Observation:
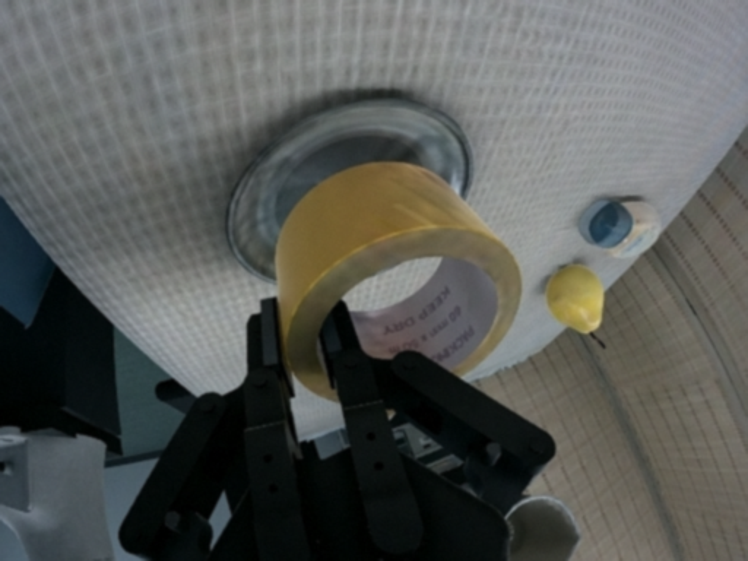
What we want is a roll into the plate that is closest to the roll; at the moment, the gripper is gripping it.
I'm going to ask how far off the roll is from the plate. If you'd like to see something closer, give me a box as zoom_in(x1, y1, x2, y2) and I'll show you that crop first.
zoom_in(160, 0, 560, 400)
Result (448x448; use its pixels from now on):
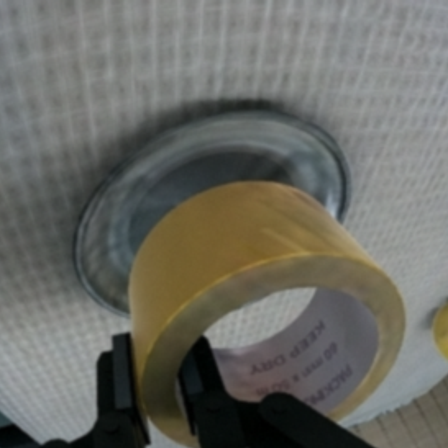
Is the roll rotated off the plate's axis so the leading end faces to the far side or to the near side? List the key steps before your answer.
If it were straight, the roll would be seen about 58° from end-on
It's seen about 39° from end-on
Its back end leans 58 - 39 = 19° to the near side, so its leading end points to the far side
=> far side
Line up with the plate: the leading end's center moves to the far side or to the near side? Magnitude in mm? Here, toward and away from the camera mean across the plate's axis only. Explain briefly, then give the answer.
Leading end at [241, 285], plate at [222, 239]
Gap along the axis ≈ 28.5 mm
Pushed straight in, it lands at [220, 239]
Its miss has a component of 1.6 px to the near side
Scale that way ≈ 1.32 px/mm
Offset = 1.6 / 1.32 = 1.2 mm
=> far side, 1.2 mm
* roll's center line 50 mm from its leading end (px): [278, 368]
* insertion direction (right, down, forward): [-0.35, -0.81, 0.48]
